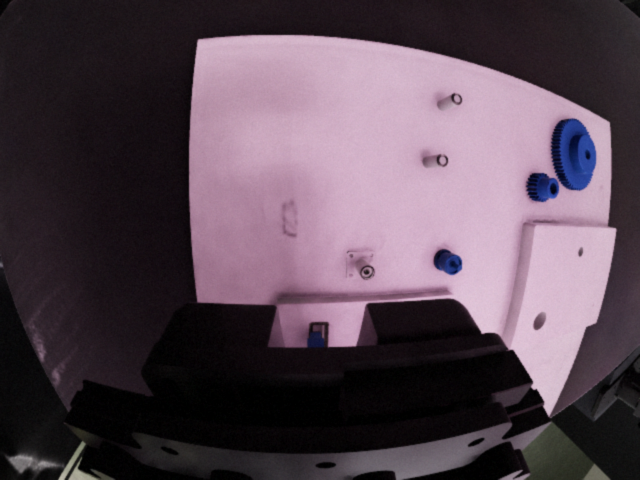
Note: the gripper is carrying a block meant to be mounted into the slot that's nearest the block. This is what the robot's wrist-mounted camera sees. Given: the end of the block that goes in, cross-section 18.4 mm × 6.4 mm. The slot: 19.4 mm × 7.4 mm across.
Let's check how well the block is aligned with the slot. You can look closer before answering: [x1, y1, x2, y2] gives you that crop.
[250, 280, 350, 380]
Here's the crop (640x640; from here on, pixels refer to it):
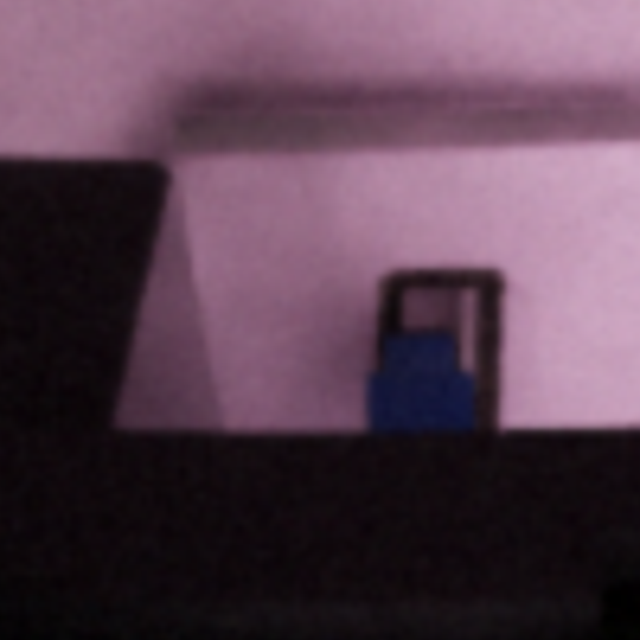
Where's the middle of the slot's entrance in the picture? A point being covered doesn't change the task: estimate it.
(438, 376)
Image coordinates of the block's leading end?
(421, 411)
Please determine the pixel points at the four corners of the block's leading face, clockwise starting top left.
(383, 330), (452, 327), (458, 488), (392, 491)
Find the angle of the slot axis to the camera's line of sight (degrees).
31
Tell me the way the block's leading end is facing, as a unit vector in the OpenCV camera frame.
[-0.03, -0.19, 0.98]
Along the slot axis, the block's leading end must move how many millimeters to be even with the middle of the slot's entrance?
2.4 mm
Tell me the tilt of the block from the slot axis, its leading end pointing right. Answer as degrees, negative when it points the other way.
5
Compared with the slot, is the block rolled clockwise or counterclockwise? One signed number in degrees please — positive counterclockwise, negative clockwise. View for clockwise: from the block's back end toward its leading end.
3
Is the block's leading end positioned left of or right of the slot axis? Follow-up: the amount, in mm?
2.3 mm left
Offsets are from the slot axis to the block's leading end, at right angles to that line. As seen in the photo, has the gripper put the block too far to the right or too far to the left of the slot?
It has put it too far to the left.
